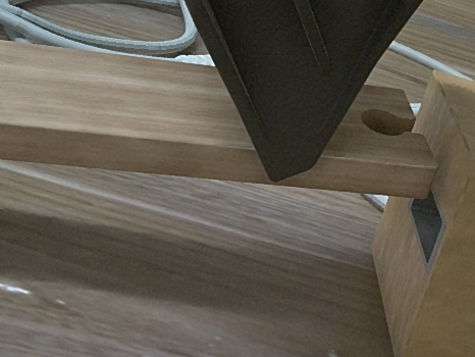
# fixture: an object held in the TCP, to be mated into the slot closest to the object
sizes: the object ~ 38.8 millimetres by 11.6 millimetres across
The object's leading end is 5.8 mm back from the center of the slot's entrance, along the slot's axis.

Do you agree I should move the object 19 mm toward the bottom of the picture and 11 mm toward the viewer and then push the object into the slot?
No. Swing the object's rear end 9° toward the top of the picture and 10° away from the viewer, pivoting on its leading end. Twist it 14° anticlockwise, as seen from its rear end. Then make that move, and guide it straight in.
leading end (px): (415, 142)
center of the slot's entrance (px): (425, 215)
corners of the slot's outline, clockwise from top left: (424, 169), (442, 223), (427, 264), (410, 207)
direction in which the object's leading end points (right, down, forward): [0.94, 0.07, 0.33]
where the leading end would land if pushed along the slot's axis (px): (434, 148)
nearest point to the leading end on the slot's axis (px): (405, 209)
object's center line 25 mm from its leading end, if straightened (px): (331, 119)
